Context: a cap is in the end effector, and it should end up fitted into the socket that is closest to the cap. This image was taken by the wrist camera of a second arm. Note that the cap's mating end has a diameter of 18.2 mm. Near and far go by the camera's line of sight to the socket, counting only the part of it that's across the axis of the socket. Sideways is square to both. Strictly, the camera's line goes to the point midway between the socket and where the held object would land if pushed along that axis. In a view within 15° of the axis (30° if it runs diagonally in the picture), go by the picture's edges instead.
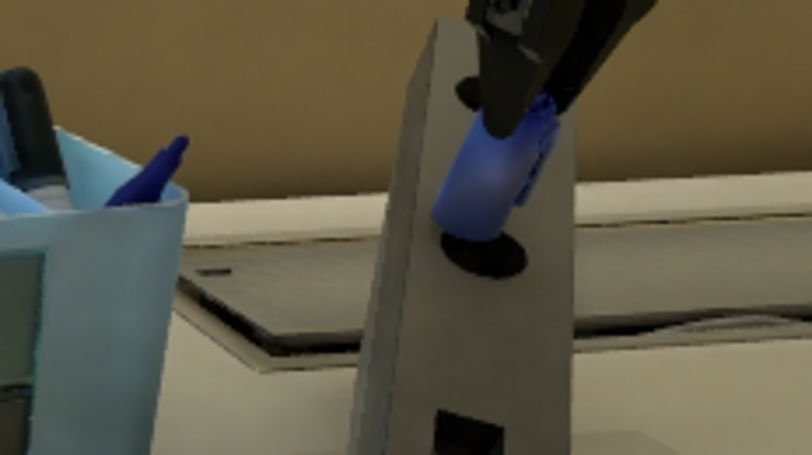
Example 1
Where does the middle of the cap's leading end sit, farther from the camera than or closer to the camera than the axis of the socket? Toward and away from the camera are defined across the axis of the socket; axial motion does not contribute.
Farther

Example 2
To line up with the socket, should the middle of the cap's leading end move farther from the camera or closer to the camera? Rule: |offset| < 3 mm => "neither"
Closer

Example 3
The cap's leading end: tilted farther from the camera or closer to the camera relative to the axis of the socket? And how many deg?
Closer, 1°

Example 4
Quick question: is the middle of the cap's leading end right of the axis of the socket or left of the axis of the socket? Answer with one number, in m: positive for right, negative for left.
-0.007

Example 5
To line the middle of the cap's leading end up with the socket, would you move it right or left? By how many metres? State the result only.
Right, 0.007 m

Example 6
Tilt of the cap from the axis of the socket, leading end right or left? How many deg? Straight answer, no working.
0°

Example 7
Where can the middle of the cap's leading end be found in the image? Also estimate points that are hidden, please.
[465, 220]

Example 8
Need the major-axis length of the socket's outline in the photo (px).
92 px

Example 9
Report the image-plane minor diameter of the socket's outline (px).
51 px

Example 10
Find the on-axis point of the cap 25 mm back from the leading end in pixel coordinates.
[499, 152]

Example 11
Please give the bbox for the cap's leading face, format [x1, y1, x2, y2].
[429, 198, 502, 242]

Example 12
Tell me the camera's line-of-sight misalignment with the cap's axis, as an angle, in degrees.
53°

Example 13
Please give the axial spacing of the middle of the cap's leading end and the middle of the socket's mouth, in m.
0.003 m

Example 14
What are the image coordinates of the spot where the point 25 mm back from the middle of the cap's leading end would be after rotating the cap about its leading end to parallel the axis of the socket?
[499, 153]
